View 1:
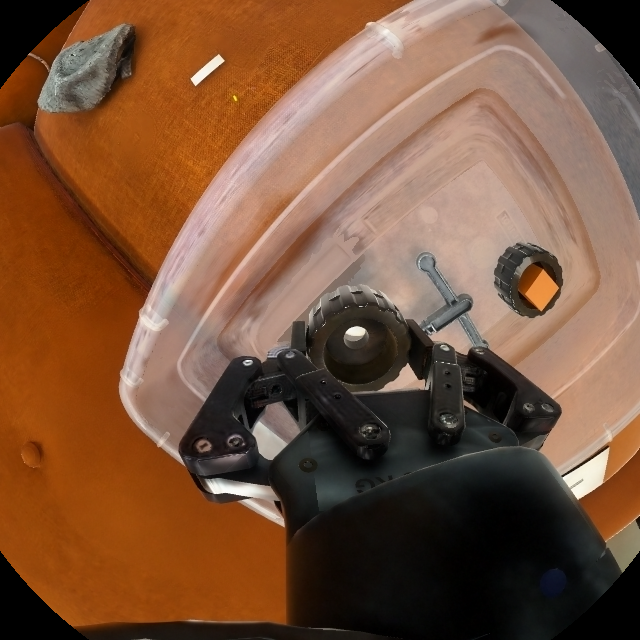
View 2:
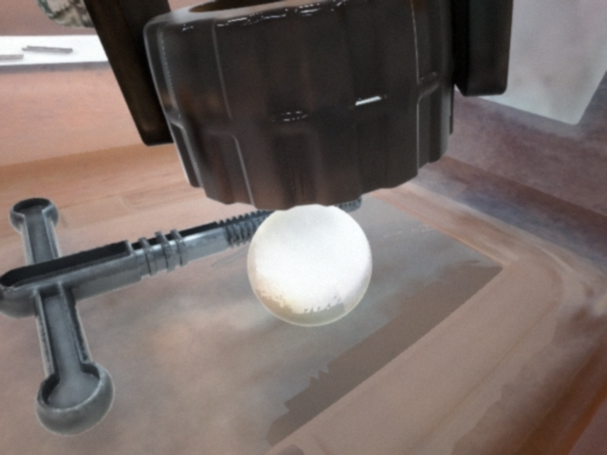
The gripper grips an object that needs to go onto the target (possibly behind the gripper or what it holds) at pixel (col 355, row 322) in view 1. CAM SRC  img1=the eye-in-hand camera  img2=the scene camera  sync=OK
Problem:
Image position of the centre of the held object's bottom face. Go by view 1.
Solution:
(353, 330)

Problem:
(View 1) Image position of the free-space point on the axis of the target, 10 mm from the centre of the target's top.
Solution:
(355, 328)

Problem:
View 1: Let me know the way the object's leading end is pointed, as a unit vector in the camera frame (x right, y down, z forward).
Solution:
[-0.02, -0.37, 0.93]

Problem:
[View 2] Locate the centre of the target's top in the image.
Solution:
(310, 210)

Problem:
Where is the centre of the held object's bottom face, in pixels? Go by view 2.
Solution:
(314, 143)

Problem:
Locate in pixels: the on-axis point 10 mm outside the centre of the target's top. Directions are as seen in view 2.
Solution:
(310, 177)

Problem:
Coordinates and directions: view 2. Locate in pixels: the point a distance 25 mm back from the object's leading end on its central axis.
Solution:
(297, 27)

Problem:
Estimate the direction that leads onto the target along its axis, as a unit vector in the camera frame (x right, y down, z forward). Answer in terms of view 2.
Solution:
[-0.01, 0.84, 0.54]

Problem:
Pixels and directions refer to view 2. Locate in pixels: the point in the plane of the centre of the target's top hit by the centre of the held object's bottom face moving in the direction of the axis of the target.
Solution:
(313, 217)

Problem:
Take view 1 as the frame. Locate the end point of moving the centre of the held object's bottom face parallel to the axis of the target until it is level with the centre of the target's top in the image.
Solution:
(354, 317)

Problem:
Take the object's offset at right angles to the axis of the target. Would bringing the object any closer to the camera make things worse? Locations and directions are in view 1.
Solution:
Yes

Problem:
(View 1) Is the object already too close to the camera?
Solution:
Yes

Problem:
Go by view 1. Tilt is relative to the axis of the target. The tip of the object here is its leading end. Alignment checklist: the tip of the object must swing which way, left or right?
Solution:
right

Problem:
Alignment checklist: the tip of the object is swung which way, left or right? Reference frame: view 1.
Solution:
left

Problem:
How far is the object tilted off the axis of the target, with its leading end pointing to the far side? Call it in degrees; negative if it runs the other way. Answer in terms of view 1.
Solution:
+3

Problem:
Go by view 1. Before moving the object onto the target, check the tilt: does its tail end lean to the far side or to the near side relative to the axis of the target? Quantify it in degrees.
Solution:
Near side, 3°

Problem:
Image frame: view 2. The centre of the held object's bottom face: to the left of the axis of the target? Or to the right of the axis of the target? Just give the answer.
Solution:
Right

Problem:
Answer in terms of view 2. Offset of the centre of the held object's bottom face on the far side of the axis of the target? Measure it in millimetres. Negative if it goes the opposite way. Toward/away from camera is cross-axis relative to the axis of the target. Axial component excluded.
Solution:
-3.9

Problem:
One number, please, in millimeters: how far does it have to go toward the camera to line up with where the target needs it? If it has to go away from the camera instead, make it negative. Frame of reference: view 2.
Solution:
-3.9 mm
